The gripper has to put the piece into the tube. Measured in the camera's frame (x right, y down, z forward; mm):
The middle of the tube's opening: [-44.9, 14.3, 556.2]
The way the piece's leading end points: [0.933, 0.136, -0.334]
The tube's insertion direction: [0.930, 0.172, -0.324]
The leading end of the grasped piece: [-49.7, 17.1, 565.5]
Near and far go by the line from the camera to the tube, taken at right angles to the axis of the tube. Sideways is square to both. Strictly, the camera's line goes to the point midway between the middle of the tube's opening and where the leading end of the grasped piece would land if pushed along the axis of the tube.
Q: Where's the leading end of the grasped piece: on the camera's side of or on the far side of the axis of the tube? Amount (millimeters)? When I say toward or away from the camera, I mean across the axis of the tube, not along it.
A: far side, 7.6 mm
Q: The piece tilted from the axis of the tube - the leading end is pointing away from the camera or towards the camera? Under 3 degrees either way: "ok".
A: ok
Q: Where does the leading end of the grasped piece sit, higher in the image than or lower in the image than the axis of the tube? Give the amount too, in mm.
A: lower, 3.4 mm
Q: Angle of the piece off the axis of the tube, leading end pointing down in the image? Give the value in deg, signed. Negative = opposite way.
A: -2
